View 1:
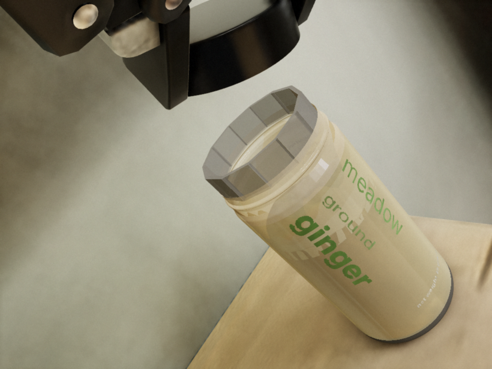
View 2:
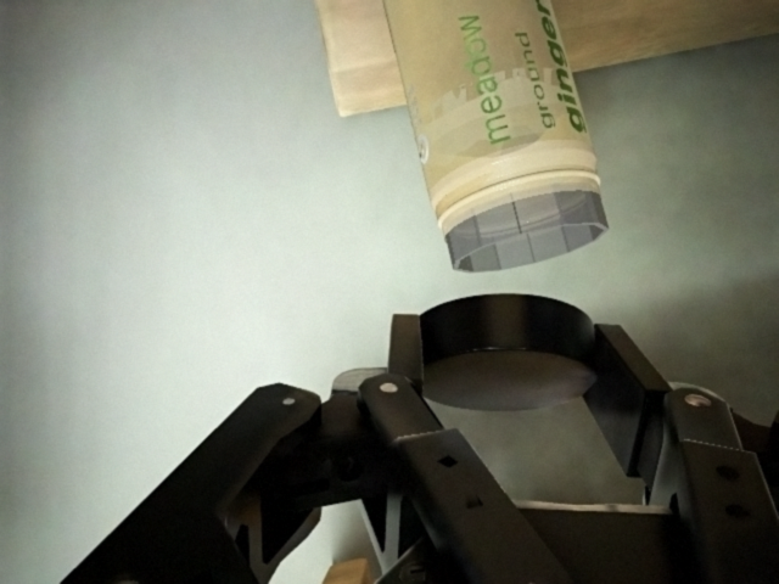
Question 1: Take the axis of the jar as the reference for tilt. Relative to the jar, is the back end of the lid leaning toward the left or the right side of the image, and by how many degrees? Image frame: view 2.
Toward the left side, 9 degrees
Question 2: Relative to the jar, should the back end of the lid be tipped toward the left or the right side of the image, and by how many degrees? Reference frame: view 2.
Toward the right side, 9 degrees
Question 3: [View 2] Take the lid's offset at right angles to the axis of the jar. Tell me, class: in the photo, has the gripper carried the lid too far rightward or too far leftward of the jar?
It has carried it too far leftward.
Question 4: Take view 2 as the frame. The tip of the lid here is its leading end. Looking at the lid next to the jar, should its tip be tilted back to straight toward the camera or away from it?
Its tip should be tilted back toward the camera.
